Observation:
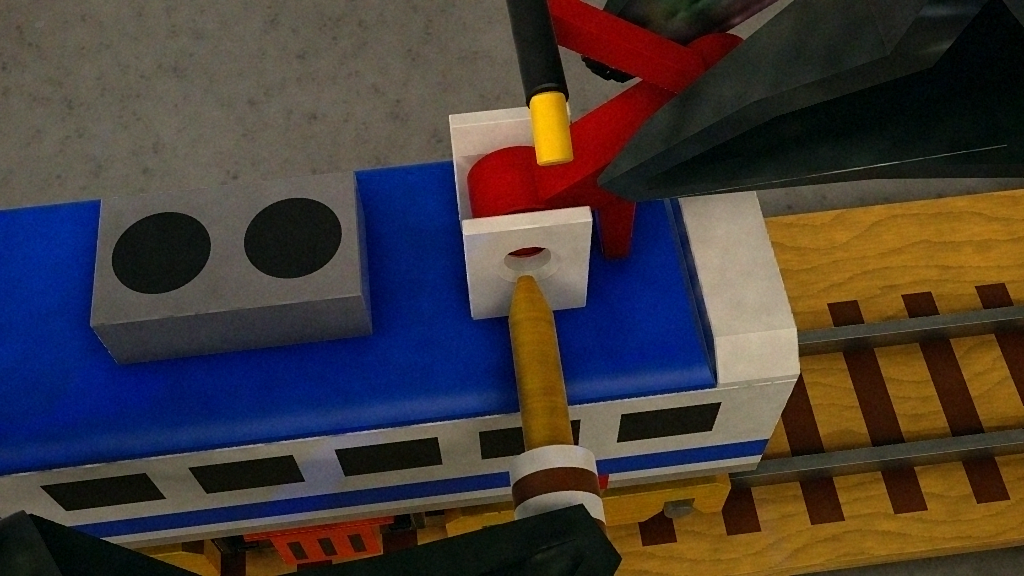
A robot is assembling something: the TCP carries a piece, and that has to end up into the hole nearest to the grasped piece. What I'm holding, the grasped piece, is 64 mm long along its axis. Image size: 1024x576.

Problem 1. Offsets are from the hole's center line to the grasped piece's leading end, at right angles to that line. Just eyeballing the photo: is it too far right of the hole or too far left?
It's too far left.

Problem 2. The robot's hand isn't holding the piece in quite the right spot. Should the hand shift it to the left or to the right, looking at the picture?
It should shift it to the right.

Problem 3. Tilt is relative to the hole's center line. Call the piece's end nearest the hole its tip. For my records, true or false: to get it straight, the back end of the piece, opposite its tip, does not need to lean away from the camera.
False

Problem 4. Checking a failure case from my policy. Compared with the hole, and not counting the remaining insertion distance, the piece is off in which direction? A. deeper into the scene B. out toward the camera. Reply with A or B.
A

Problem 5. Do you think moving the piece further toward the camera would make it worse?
No

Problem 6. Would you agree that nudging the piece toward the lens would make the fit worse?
No
